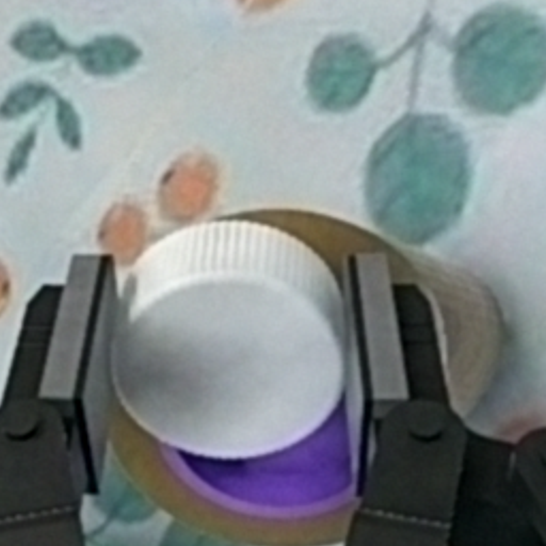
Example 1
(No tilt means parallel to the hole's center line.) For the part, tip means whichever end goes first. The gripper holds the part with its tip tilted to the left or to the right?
The tip is tilted to the left.

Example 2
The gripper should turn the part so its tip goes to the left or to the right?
So the tip goes to the right.

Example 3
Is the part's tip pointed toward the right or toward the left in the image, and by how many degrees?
Toward the left, 6.0°

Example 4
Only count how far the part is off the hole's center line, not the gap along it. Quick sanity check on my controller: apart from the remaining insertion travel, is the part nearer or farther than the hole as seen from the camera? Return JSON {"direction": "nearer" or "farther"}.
{"direction": "nearer"}

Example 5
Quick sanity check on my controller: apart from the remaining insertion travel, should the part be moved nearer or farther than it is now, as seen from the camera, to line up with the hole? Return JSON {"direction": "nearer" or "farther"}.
{"direction": "farther"}

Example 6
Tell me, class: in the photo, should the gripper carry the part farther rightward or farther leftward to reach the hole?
It should carry it farther rightward.
